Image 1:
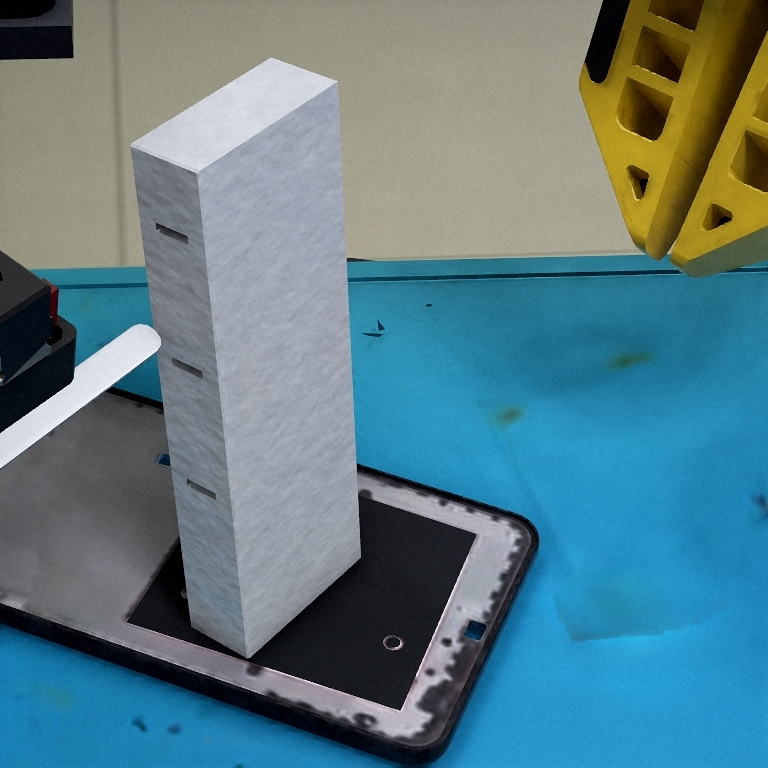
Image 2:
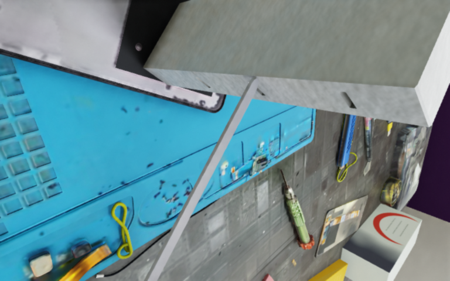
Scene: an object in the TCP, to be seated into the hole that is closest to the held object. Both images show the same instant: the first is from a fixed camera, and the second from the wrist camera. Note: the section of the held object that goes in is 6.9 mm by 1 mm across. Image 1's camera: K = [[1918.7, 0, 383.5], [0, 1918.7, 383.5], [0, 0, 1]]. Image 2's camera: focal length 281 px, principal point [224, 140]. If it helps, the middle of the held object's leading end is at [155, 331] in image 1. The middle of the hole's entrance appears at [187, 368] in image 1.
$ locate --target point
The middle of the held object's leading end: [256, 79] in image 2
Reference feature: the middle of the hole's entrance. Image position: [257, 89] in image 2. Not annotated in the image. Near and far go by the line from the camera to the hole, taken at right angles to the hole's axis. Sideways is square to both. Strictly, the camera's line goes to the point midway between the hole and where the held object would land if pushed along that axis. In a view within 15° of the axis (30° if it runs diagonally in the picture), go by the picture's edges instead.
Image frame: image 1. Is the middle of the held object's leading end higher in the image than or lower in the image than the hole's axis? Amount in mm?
9.2 mm higher

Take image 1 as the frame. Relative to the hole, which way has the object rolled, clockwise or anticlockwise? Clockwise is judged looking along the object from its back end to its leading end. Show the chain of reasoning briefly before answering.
Across its leading end, its midline runs from [144, 320] to [166, 342]
Matched to the hole, that would run from [143, 326] to [166, 337]
So it's rolled about 31° clockwise
Answer: clockwise

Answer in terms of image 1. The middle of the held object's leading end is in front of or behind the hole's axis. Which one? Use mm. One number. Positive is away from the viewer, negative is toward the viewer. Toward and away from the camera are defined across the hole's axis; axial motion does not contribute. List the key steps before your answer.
Image 1: leading end at [155, 331], hole at [187, 368]
Image 2: leading end at [256, 79], hole at [257, 89]
Let g be the gap along the axis, d the offset away from image 1's camera, and s the offset downward in image 1
s ≈ -9.2 mm
In image 1 it looks 0.8 mm out along the axis: 0.83 g + 0.55 d + 0.01 s = 0.8
In image 2 it looks -1.4 mm across the axis (right is positive): -1.0 d + 0.06 s = -1.4
Solving: g = 0.5 mm, d = 0.8 mm
Answer: 0.8
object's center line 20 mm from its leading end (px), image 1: [81, 386]
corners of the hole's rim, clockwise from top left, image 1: [171, 356], [202, 371], [203, 379], [172, 364]
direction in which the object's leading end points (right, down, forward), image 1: [0.61, -0.52, 0.61]
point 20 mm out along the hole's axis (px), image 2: [228, 144]
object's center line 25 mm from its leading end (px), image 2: [216, 155]
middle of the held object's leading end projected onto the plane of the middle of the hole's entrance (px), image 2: [257, 77]
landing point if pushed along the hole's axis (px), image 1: [156, 330]

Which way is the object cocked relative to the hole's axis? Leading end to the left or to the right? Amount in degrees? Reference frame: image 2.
0°
